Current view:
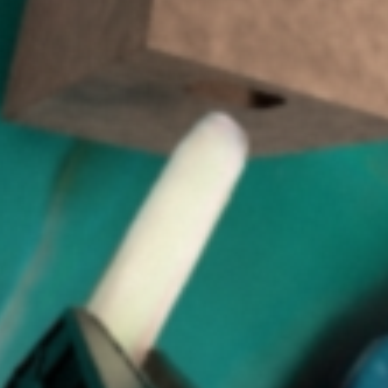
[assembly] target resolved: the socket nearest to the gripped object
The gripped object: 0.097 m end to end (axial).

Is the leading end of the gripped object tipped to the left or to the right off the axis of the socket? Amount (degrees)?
right, 21°
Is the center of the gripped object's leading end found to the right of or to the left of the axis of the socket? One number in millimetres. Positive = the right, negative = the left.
0
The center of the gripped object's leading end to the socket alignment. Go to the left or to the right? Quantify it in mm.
0 mm
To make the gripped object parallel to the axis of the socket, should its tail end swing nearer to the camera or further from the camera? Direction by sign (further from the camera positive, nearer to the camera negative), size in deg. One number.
5
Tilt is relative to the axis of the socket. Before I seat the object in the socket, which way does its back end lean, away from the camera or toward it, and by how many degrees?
Toward the camera, by 5 degrees.
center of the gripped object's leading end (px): (229, 120)
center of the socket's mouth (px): (235, 95)
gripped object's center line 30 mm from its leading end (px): (124, 308)
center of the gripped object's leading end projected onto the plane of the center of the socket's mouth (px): (232, 95)
